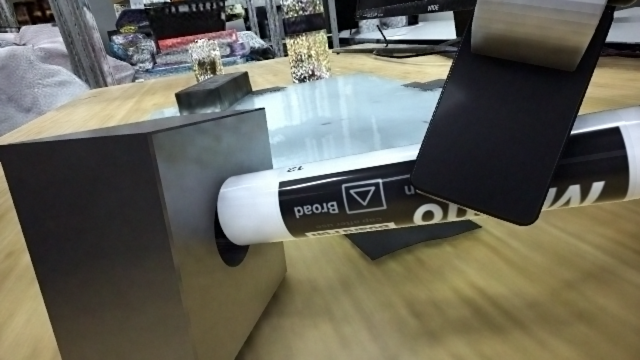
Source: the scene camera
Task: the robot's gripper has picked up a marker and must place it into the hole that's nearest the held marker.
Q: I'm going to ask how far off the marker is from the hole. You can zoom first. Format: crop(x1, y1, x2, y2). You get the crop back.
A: crop(140, 30, 470, 360)
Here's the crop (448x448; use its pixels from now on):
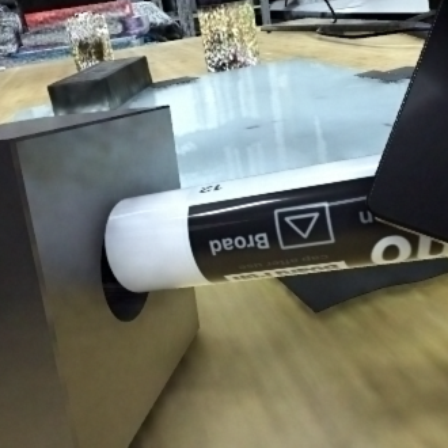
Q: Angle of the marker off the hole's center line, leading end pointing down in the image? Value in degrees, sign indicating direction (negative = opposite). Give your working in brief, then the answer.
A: Leading end at [133, 245]
30 mm back along its center line: [279, 223]
If it were straight, that would be at [287, 240]
The difference has a component of 16.0 px up in the image
At about 5.71 px/mm, that's 16.0 / 5.71 = 2.8 mm
Its rear end leans asin(2.8 / 30) = 5° that way, so its leading end points down in the image
Answer: +5
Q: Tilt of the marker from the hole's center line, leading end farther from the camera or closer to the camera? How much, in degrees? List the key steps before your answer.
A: If it were straight, the marker would be seen about 65° from end-on
It's seen about 55° from end-on
Its rear end leans 65 - 55 = 10° closer to the camera, so its leading end points farther from the camera
Answer: Farther, 10°
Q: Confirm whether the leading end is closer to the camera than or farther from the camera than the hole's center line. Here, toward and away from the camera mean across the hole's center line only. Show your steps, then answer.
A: Leading end at [133, 245], hole at [129, 263]
Gap along the axis ≈ 2.3 mm
Pushed straight in, it lands at [122, 245]
Its miss has a component of 7.0 px closer to the camera
Scale that way ≈ 2.31 px/mm
Offset = 7.0 / 2.31 = 3.0 mm
Answer: Closer
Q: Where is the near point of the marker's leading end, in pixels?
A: [102, 246]
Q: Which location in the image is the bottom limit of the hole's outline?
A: [129, 321]
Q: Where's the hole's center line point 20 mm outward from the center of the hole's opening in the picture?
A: [226, 261]
